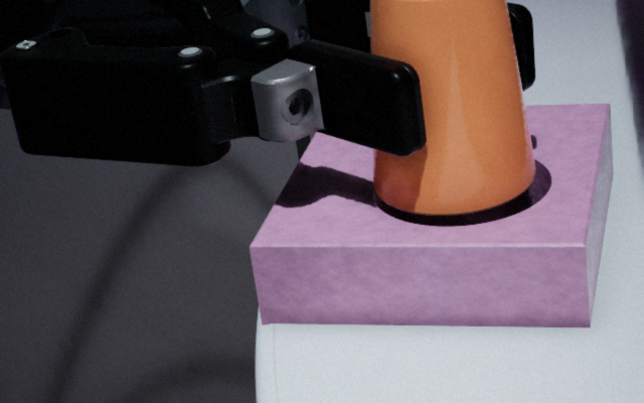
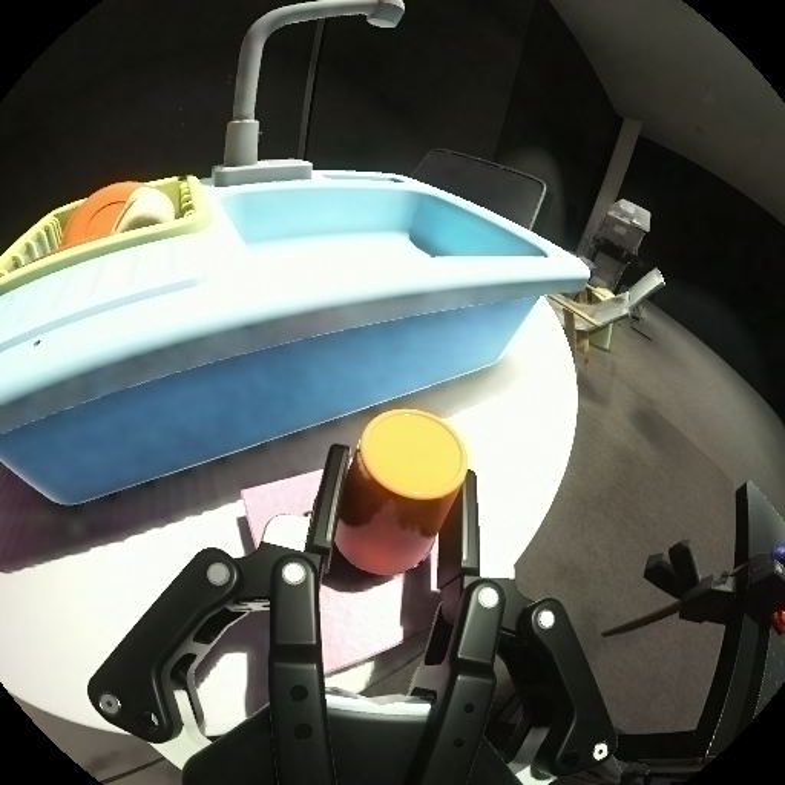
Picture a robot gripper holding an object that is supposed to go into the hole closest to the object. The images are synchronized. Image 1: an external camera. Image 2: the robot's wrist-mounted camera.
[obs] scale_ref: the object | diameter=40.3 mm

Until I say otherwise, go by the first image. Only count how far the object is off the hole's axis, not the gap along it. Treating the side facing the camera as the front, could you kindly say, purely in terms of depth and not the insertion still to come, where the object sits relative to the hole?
Behind it

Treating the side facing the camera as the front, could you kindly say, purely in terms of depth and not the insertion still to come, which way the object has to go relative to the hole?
Toward the front

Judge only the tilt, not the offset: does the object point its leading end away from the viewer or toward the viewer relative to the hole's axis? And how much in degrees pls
1° away

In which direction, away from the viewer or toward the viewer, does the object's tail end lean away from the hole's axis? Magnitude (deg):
1° toward

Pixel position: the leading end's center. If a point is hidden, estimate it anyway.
[454, 178]

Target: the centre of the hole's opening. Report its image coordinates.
[461, 185]

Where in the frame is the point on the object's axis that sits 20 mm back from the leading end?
[447, 104]

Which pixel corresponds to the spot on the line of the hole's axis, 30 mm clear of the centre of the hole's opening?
[450, 72]

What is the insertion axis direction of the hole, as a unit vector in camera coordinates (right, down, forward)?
[0.12, 0.90, 0.43]

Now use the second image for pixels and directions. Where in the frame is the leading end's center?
[382, 527]

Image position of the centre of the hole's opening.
[383, 523]

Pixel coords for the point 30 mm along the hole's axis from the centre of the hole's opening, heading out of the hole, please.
[397, 487]

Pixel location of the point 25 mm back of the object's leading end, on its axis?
[395, 498]

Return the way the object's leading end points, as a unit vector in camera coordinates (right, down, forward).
[-0.19, 0.72, 0.67]

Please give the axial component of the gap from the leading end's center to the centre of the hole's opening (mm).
1

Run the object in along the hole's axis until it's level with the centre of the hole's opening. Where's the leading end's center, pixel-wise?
[382, 528]

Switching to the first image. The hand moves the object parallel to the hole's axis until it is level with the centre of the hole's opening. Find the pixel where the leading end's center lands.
[454, 182]
